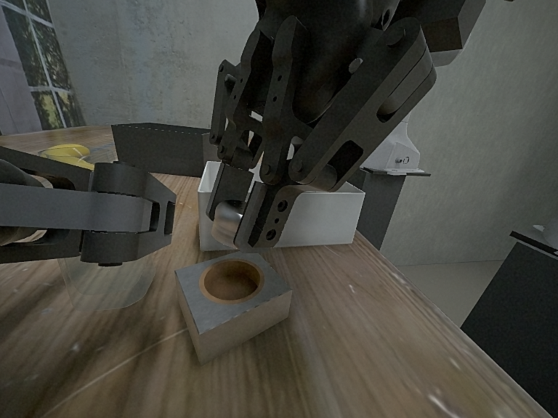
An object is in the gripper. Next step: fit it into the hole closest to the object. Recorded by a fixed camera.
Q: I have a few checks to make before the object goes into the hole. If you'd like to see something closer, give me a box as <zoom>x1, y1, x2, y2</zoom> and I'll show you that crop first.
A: <zoom>170, 190, 290, 310</zoom>
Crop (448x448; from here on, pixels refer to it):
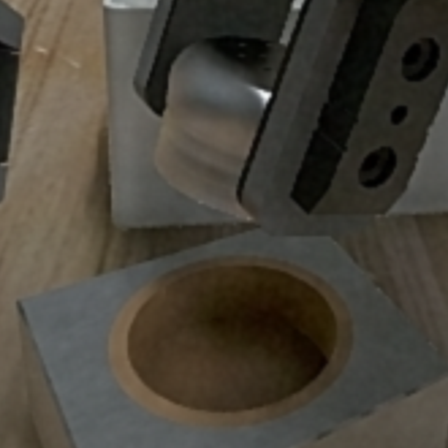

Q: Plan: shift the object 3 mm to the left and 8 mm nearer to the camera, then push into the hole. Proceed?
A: No. Swing the object's upper end 13° to the left and 8° nearer to the camera, pivoting on its leading end. Then make that move, and push it straight in.

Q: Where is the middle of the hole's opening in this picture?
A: (235, 330)

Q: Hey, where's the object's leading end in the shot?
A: (255, 174)

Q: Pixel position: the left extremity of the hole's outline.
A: (127, 334)

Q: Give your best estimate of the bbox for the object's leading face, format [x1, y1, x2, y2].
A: [153, 132, 350, 224]

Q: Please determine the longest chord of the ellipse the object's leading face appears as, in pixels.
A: 202 px

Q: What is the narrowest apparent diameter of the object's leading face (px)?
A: 81 px

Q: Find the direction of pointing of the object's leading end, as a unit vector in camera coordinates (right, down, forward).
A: [-0.29, 0.93, 0.23]

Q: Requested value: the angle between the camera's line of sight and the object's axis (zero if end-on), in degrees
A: 66°

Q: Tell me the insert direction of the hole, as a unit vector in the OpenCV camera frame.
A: [-0.10, 0.91, 0.41]

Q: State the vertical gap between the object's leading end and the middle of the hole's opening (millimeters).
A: 27 mm

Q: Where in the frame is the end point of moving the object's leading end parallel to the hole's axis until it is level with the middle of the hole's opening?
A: (251, 299)

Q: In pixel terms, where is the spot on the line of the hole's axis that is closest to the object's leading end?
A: (237, 199)

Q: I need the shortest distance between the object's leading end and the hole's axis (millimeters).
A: 8 mm
